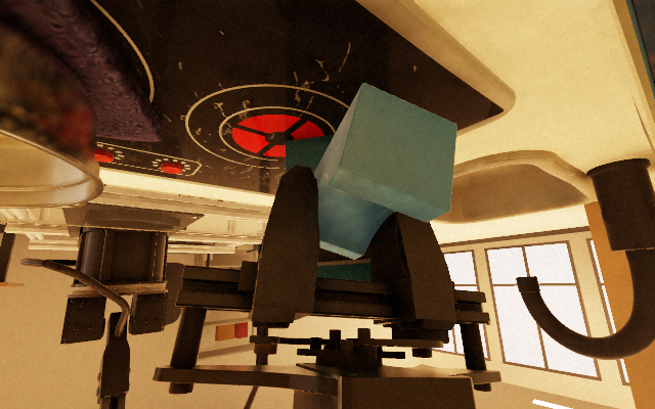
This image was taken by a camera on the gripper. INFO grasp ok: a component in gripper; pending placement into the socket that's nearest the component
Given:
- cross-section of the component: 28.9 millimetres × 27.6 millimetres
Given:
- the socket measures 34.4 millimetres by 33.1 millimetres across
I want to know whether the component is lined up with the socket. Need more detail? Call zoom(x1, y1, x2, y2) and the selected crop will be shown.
zoom(90, 30, 420, 360)
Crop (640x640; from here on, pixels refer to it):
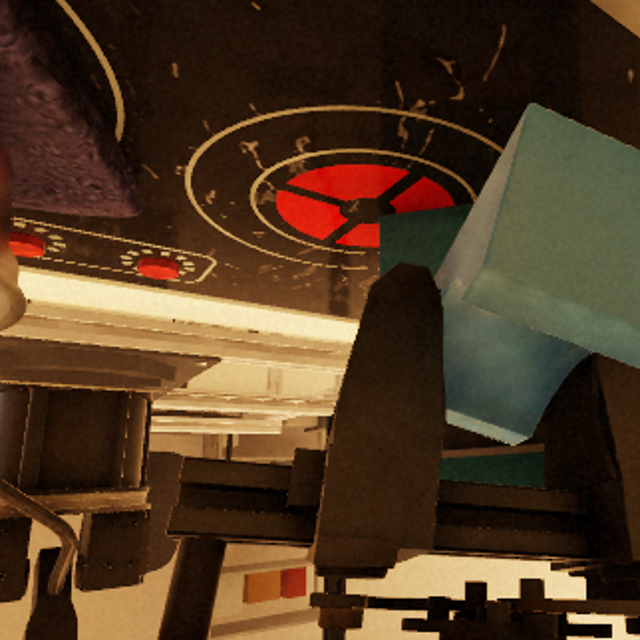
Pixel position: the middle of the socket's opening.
[478, 380]
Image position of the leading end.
[468, 368]
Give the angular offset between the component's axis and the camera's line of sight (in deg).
25
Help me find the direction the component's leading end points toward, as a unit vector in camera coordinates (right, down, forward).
[-0.28, 0.35, 0.89]
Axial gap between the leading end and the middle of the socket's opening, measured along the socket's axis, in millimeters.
Unclear when looking along the axis: about 13 to 28 mm. A look from the side would settle it.
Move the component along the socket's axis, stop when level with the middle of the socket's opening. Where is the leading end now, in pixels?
[477, 379]
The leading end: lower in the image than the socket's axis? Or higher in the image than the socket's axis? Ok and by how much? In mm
0.3 mm higher
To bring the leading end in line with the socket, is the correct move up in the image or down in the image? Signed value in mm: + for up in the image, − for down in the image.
-0.3
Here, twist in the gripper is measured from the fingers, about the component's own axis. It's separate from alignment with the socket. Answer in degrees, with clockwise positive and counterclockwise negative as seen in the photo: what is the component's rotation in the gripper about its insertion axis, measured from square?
+12°
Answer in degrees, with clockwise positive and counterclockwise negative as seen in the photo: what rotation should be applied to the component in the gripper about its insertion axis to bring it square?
-12°
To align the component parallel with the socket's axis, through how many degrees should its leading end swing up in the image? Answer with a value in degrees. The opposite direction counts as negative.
+8
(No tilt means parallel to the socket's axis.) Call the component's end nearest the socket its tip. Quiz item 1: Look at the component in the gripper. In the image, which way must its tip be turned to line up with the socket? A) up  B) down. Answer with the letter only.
A
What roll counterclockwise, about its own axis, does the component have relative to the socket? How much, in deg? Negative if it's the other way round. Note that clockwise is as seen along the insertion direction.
-19
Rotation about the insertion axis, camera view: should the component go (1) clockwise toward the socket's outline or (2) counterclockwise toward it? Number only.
2
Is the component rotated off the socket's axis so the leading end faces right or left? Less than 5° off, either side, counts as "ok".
Left
